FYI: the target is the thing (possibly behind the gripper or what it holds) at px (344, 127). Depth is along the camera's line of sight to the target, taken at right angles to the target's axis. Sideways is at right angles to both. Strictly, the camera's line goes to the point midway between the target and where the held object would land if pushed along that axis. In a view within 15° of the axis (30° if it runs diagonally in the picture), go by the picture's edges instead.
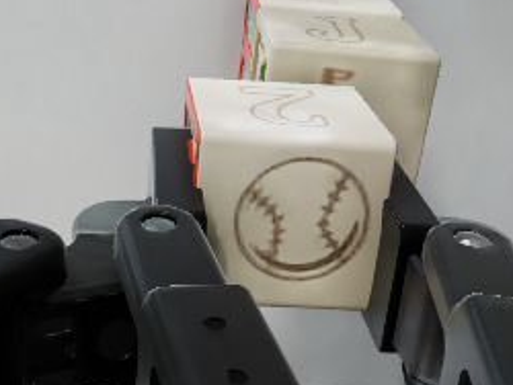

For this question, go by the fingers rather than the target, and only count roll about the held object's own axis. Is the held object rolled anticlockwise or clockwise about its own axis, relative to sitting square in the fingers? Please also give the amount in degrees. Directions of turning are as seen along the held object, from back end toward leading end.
0°

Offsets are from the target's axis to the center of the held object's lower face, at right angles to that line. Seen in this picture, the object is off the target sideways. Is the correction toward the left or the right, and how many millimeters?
Toward the right, 16 mm

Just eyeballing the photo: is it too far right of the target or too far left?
It's too far left.

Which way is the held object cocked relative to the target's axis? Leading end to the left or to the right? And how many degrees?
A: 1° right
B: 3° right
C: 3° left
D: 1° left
C

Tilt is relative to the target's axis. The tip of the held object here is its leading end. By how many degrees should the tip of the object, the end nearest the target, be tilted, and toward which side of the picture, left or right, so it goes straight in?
3° to the right

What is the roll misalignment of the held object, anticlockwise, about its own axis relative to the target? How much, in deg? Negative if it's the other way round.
1
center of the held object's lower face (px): (261, 156)
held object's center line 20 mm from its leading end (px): (278, 200)
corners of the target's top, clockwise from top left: (271, 41), (443, 57), (412, 207), (250, 192)
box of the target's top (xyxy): [250, 41, 443, 207]
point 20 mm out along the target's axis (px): (364, 169)
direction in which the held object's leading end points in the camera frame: [-0.02, -0.34, 0.94]
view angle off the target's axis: 23°
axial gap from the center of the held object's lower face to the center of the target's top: 3 mm
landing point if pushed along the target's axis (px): (260, 151)
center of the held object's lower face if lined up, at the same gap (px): (346, 131)
